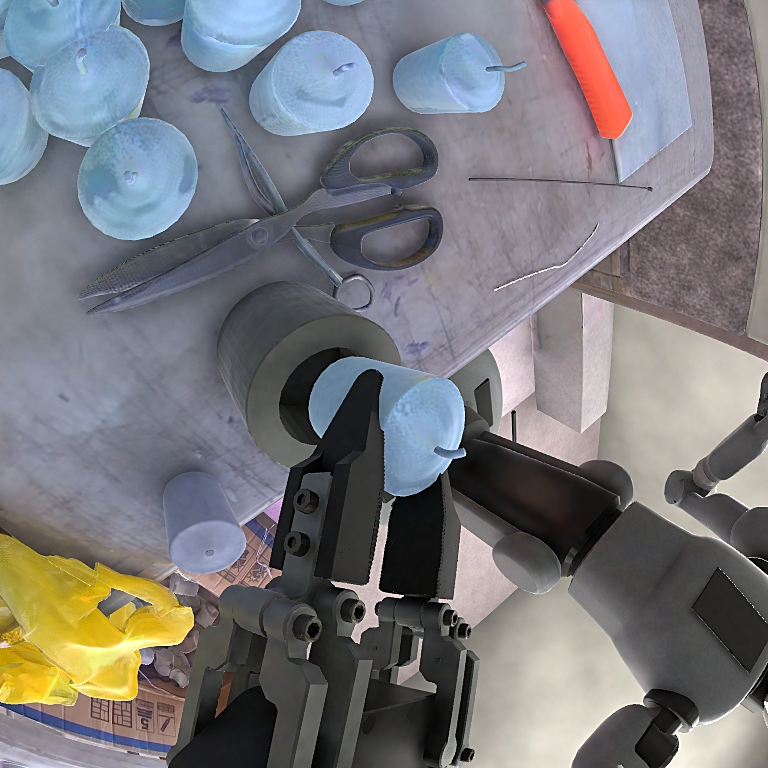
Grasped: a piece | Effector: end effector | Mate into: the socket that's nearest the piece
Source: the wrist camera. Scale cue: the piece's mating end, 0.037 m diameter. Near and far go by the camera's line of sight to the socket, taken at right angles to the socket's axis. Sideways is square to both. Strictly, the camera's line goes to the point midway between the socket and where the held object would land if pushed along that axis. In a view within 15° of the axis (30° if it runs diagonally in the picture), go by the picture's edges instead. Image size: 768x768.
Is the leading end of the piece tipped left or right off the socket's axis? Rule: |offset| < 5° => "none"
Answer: Left

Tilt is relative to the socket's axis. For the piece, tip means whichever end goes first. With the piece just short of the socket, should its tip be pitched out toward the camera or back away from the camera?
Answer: Out toward the camera
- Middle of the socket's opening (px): [330, 398]
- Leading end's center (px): [346, 400]
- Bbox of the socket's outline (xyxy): [278, 347, 377, 445]
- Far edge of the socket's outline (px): [358, 426]
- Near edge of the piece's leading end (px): [319, 372]
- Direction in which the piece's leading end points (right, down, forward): [-0.64, -0.26, 0.72]
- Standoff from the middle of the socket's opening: 5 mm
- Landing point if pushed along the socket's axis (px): [339, 393]
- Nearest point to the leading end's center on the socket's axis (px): [336, 405]
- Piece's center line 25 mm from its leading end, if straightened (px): [382, 435]
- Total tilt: 11.6°
